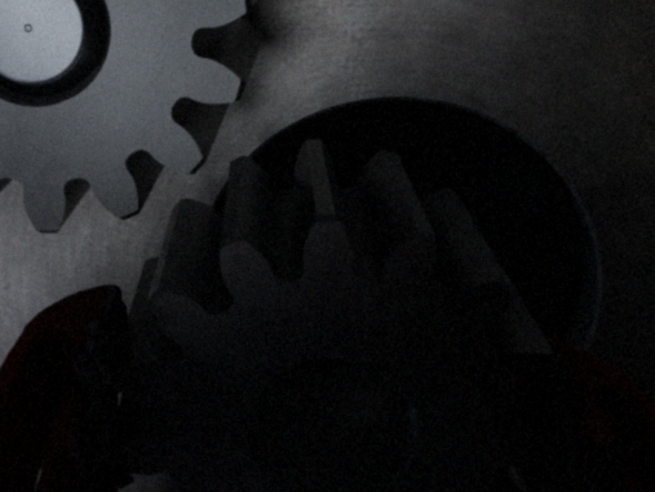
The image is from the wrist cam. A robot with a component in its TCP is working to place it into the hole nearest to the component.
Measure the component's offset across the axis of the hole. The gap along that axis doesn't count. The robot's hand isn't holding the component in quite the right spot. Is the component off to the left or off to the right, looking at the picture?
It's off to the left.
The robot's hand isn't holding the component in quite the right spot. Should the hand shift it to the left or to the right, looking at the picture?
It should shift it to the right.
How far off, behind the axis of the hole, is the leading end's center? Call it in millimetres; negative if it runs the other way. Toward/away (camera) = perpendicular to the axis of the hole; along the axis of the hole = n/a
-2.9
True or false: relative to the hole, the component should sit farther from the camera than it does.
True
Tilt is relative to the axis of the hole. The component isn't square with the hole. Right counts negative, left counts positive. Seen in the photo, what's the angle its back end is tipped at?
-4°
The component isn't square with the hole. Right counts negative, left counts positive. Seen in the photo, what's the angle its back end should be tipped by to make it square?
4°
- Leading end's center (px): (318, 312)
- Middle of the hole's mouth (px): (393, 291)
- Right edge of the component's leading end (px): (502, 301)
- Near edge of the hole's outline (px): (384, 99)
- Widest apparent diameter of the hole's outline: 399 px
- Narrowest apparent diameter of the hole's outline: 358 px
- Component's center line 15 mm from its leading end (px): (326, 376)
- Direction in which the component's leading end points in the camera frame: [0.05, -0.25, 0.97]
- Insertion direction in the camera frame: [0.11, -0.26, 0.96]
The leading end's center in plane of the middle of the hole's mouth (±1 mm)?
No
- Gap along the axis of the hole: 11.0 mm
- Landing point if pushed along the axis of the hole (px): (319, 273)
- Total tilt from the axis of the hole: 4°
